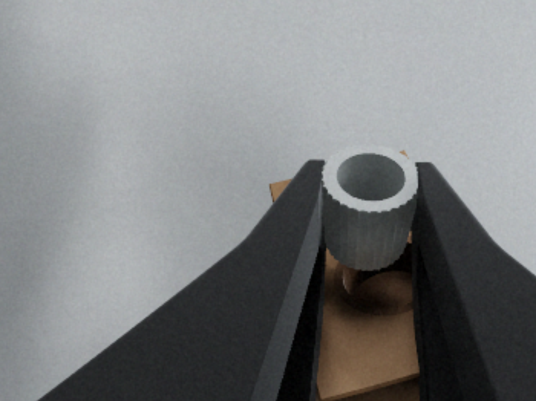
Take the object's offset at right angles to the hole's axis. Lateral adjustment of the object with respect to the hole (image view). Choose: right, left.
Right
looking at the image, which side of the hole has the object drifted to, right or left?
left
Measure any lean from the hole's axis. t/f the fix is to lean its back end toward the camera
false
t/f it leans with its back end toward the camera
true
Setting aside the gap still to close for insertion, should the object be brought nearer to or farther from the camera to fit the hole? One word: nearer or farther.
nearer
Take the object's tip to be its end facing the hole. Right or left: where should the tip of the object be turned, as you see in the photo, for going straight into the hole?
right
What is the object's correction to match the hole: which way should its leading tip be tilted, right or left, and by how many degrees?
Right, 10 degrees
